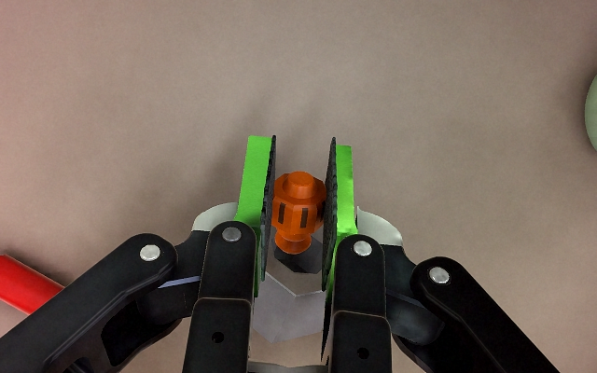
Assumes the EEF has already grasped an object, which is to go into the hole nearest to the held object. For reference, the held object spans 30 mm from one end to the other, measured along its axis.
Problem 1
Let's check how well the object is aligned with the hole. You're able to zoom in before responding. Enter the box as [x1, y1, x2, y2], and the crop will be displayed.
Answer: [180, 140, 390, 350]
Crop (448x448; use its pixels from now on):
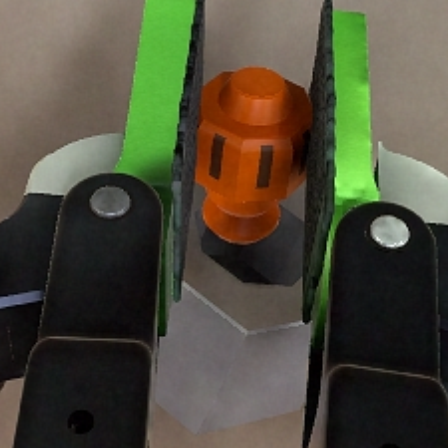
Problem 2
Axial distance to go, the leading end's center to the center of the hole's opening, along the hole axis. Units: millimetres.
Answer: 9.7 mm
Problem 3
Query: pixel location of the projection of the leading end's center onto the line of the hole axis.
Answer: (273, 200)
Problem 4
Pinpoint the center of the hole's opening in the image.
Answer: (256, 236)
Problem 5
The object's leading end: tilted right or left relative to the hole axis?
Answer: right
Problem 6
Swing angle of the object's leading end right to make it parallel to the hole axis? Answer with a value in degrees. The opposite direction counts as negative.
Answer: -12.4
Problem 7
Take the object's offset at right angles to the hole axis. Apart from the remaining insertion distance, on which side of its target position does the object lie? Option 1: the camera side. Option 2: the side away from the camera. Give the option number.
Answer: 1
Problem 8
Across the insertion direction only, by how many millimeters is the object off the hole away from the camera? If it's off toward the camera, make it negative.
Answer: -9.6 mm
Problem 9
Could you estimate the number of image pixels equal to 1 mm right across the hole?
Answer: 5.5
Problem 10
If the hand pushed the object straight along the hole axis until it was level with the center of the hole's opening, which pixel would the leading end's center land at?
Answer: (222, 262)
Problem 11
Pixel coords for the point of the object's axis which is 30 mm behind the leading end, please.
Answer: (258, 81)
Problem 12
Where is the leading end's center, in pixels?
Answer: (239, 224)
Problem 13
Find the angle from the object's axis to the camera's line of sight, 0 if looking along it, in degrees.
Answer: 46.6°
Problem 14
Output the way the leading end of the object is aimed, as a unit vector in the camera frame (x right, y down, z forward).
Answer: [-0.10, 0.80, 0.59]
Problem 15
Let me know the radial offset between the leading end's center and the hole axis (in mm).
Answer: 10.3 mm
